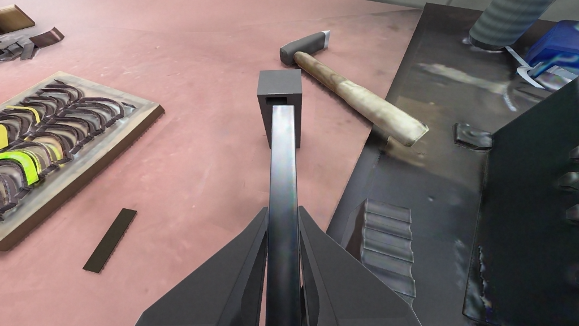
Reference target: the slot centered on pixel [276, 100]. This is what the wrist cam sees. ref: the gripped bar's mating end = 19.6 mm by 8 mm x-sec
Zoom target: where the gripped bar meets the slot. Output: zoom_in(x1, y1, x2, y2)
zoom_in(220, 60, 350, 190)
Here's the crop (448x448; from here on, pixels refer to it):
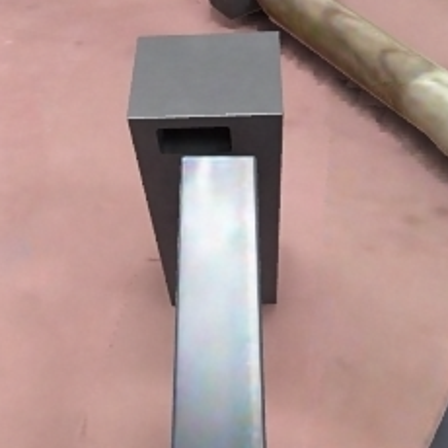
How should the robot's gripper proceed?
Swing the gripped bar's tail end 5.5 deg towards the camera, pivoting on its leading end. Turn it 2.3 deg counterclockwise, as seen from its tail end. Move the gripped bar 7 mm left and 5 mm away from the camera. Then slide it straight in.
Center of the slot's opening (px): [194, 140]
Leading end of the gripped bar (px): [219, 164]
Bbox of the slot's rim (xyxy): [155, 126, 231, 154]
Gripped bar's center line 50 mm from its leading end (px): [219, 335]
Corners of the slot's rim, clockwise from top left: [155, 128], [230, 126], [231, 152], [160, 154]
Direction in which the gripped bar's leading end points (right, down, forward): [-0.01, -0.91, 0.41]
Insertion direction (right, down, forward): [0.00, -0.87, 0.50]
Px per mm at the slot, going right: 3.6
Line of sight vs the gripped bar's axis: 48.0 deg
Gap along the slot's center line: 14 mm
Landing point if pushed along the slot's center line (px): [220, 129]
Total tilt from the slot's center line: 5.6 deg
